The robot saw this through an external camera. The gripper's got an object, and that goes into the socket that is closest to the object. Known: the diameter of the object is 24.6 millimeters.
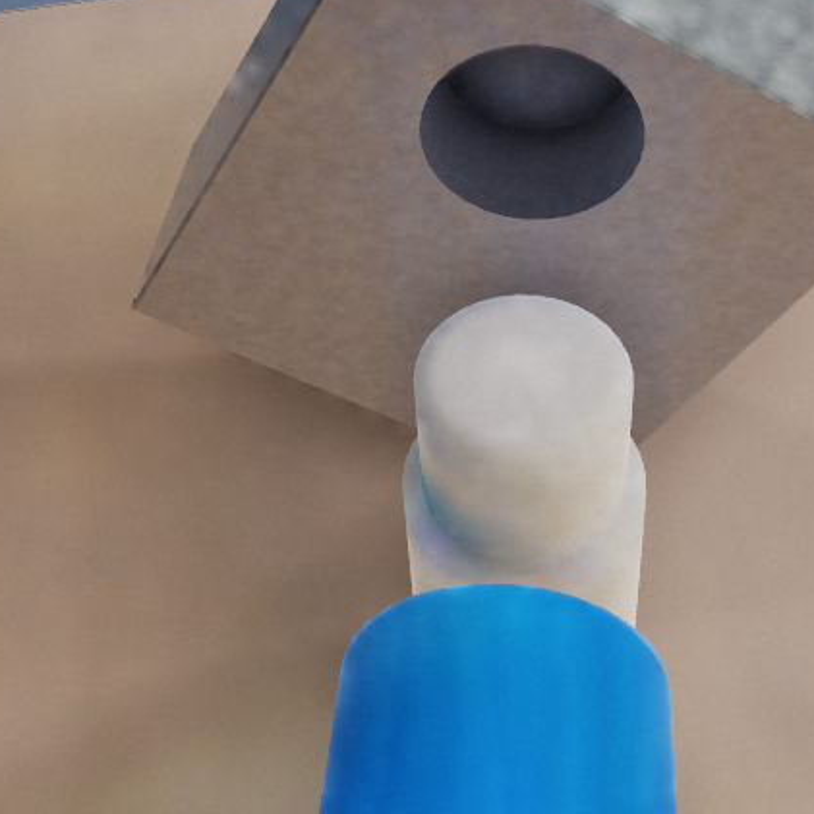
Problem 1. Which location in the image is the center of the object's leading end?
x=504, y=686
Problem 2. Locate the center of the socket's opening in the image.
x=531, y=136
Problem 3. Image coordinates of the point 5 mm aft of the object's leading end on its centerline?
x=501, y=751
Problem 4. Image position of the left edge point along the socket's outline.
x=419, y=129
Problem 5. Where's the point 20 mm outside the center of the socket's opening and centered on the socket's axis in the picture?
x=524, y=263
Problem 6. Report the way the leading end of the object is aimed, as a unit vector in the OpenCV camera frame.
[0.07, -0.54, 0.84]
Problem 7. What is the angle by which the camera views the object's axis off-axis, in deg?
58°
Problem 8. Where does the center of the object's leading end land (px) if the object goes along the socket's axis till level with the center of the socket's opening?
x=534, y=149
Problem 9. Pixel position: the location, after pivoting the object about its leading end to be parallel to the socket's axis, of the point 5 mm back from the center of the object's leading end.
x=500, y=754
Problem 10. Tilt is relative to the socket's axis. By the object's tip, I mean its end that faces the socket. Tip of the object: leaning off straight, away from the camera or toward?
Away
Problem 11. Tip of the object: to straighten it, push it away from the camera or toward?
Toward
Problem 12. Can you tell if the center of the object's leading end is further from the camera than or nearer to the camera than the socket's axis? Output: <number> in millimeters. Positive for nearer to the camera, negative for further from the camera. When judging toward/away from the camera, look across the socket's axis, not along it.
-1.8
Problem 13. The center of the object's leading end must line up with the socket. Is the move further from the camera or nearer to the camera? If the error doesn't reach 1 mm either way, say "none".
Nearer
